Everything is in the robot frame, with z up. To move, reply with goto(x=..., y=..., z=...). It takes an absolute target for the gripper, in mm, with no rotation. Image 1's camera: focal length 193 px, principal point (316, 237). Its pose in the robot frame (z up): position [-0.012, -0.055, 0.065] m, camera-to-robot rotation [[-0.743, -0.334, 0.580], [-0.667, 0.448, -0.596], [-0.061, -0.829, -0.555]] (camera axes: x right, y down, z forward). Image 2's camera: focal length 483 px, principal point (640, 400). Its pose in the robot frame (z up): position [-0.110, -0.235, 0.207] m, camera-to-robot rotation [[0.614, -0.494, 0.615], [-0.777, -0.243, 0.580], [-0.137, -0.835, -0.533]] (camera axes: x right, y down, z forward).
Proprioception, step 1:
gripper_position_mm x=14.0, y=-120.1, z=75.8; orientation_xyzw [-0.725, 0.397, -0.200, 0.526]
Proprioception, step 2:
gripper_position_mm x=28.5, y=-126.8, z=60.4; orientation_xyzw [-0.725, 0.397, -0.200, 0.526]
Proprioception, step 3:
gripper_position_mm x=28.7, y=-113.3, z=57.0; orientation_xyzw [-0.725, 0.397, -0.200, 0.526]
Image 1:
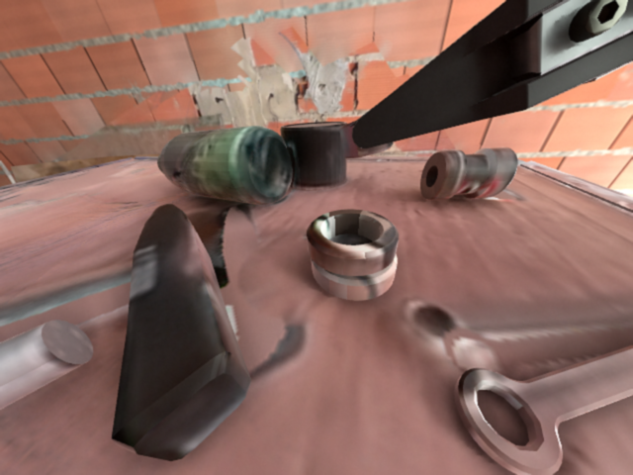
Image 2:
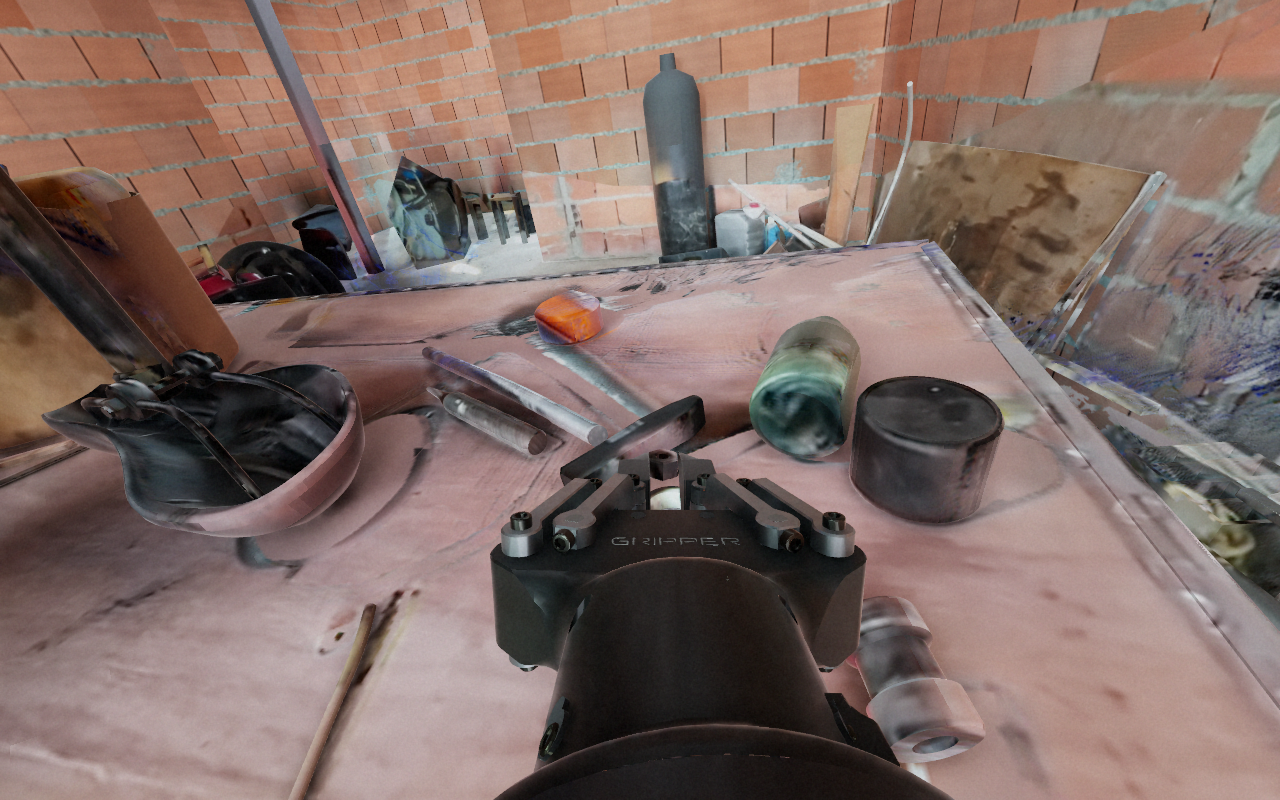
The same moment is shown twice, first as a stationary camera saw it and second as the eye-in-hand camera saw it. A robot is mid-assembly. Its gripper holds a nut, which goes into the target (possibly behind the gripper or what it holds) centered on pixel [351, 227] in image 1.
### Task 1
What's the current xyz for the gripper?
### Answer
x=28.7, y=-113.3, z=57.0
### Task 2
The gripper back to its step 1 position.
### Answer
goto(x=14.0, y=-120.1, z=75.8)
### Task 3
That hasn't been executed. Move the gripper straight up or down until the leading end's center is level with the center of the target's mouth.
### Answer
goto(x=28.7, y=-113.3, z=28.1)
